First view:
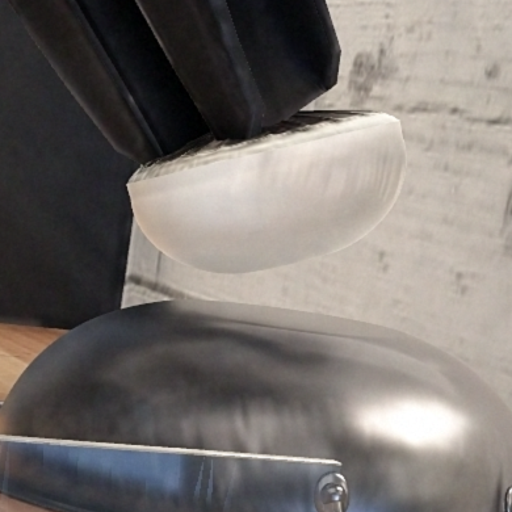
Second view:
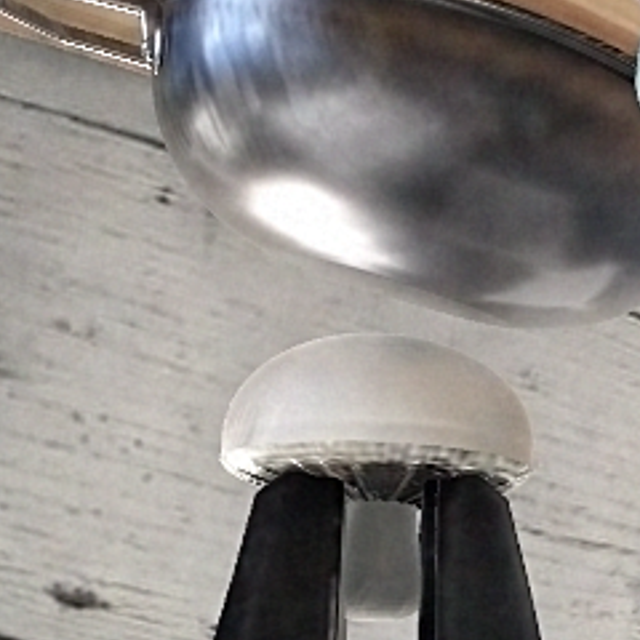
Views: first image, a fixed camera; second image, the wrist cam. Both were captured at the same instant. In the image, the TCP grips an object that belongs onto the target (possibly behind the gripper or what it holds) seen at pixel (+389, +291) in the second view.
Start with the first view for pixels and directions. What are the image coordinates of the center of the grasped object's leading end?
(286, 263)

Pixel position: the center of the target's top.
(288, 316)

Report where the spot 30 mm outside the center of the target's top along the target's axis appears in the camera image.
(314, 130)

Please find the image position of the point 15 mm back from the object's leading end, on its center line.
(266, 172)

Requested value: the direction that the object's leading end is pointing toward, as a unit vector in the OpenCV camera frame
[0.21, 0.98, 0.05]

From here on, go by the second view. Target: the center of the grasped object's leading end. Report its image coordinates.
(385, 348)

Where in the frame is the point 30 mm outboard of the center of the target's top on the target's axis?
(330, 483)

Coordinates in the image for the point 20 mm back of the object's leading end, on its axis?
(377, 481)

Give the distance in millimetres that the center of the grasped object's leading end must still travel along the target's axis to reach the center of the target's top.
8.2 mm

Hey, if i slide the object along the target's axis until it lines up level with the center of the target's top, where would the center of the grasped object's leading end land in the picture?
(401, 295)

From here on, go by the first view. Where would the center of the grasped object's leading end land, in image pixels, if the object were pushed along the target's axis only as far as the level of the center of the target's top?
(279, 314)

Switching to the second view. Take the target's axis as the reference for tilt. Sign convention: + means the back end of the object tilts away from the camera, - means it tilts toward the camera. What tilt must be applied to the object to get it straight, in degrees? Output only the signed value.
+16

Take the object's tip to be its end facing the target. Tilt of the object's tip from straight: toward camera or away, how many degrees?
Away, 16°

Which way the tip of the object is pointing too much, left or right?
It points too much to the left.

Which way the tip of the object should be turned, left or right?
It should be turned to the right.

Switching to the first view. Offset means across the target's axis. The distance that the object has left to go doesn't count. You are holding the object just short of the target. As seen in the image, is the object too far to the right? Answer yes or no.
No

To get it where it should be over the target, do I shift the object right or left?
right
